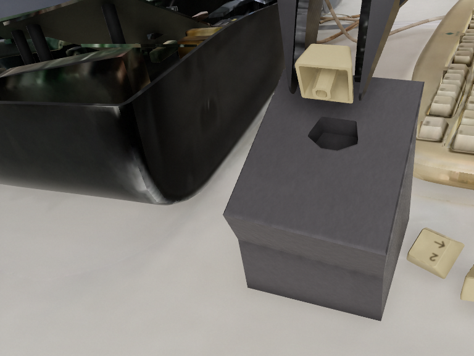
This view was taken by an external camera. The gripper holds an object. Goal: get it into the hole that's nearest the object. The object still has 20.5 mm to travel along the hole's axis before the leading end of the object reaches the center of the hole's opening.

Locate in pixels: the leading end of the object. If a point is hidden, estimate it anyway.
(328, 94)

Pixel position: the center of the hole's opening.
(333, 133)

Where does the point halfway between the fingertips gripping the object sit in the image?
(325, 98)

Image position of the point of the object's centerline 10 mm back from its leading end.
(326, 74)

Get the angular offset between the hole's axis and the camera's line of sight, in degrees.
37°

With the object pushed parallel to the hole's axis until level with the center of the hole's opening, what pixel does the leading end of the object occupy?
(332, 132)

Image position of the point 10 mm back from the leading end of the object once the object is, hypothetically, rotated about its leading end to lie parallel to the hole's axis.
(326, 73)

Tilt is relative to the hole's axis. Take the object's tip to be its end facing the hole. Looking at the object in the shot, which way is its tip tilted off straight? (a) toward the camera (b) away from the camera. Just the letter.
b

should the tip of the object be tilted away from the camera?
no

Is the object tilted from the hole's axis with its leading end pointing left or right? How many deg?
Right, 1°

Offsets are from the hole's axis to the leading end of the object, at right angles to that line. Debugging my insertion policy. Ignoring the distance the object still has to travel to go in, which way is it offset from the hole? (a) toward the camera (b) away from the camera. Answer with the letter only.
b

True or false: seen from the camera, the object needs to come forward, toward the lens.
True
